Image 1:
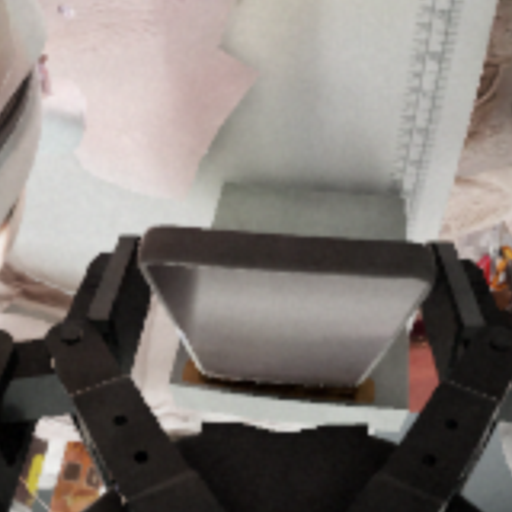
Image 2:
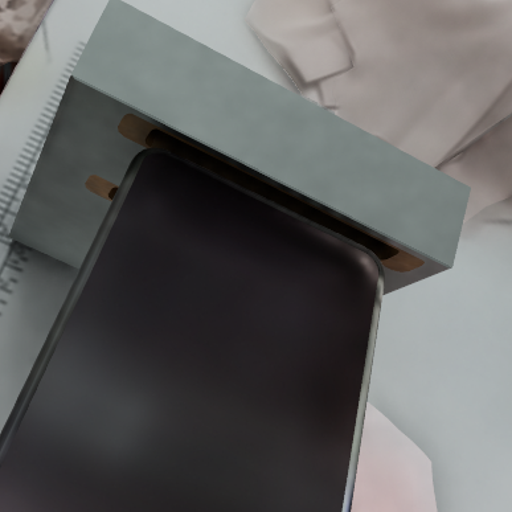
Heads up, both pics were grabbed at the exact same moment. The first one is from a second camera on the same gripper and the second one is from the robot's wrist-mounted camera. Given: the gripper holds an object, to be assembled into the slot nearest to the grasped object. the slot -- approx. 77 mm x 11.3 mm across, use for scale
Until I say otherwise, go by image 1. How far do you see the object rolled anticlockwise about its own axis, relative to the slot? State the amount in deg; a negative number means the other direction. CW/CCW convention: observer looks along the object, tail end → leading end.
3

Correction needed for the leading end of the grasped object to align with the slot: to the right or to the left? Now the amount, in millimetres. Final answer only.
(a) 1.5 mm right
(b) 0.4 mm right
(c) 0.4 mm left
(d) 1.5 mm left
d

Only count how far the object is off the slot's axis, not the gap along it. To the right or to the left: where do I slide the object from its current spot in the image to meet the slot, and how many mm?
To the left, 1.5 mm

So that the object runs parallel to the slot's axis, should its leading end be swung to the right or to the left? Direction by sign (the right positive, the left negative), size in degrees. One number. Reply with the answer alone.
0

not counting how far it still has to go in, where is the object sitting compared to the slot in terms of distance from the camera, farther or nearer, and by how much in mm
farther, 3.9 mm

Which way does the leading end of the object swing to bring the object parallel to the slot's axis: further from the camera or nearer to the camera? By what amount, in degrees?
17 degrees nearer

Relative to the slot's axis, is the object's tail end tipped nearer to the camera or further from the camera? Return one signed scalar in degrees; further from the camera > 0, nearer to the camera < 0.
-17
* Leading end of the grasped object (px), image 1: (281, 373)
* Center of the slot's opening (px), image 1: (278, 382)
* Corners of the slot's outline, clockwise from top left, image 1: (202, 361), (359, 379), (358, 399), (197, 381)
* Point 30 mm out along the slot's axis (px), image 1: (278, 352)
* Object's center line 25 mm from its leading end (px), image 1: (282, 362)
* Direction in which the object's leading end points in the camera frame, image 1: [-0.05, 0.58, 0.81]
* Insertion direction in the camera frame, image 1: [-0.03, 0.79, 0.61]
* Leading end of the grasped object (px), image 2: (262, 207)
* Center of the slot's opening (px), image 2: (273, 198)
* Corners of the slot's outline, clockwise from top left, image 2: (153, 126), (402, 252), (380, 262), (142, 143)
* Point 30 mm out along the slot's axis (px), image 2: (239, 296)
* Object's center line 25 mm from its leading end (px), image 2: (242, 275)
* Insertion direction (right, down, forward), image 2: [0.32, -0.86, 0.40]
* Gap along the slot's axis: 1.9 mm
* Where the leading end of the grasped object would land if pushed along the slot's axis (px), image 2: (264, 201)
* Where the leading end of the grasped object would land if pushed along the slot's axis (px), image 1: (281, 375)
